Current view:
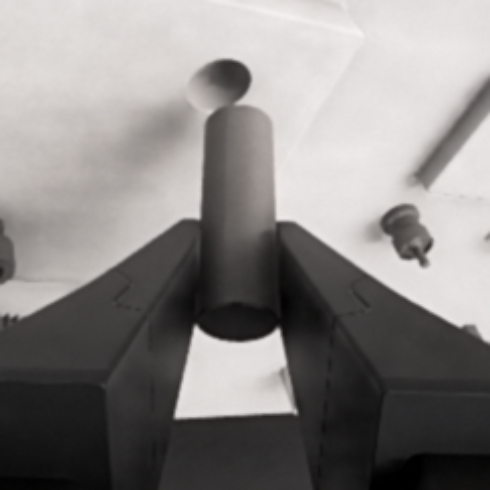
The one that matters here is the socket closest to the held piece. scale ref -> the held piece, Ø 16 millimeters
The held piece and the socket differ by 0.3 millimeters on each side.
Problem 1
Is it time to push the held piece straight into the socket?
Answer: No. Swing the held piece's tail end 17.1 degrees right, pivoting on its leading end. Shift the held piece 0.7 mm left and 2.3 mm away from the camera. Then slide it straight in.
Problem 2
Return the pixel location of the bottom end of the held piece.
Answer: (238, 125)
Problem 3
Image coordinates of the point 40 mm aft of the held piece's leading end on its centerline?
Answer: (237, 280)
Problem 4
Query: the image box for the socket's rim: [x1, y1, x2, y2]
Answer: [186, 59, 251, 110]
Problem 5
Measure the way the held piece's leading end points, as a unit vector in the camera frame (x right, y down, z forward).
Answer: [0.03, -0.72, 0.69]
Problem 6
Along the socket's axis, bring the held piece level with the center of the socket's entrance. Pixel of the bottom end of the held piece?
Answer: (219, 78)
